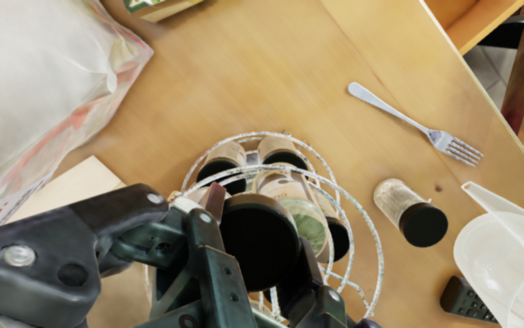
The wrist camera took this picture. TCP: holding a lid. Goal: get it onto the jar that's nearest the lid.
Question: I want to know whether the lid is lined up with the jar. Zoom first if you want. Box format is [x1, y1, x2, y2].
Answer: [130, 88, 370, 328]
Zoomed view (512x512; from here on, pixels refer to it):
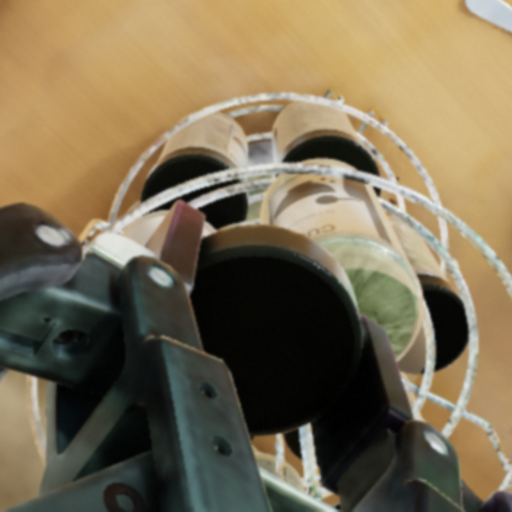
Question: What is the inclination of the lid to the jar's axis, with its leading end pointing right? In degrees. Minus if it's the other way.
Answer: 1
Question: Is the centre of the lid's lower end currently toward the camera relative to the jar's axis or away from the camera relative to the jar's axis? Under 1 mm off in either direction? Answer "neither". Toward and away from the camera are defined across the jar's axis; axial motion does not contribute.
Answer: toward
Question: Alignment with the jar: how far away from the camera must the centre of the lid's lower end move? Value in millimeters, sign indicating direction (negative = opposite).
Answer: 16
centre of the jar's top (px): (345, 318)
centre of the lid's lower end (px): (256, 317)
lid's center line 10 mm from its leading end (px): (255, 341)
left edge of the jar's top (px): (274, 327)
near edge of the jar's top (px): (337, 253)
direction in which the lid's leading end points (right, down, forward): [-0.02, -0.29, 0.96]
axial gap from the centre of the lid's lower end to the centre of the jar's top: 22 mm
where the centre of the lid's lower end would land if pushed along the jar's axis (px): (256, 274)
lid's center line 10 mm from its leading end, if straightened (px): (256, 341)
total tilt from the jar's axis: 1 degree
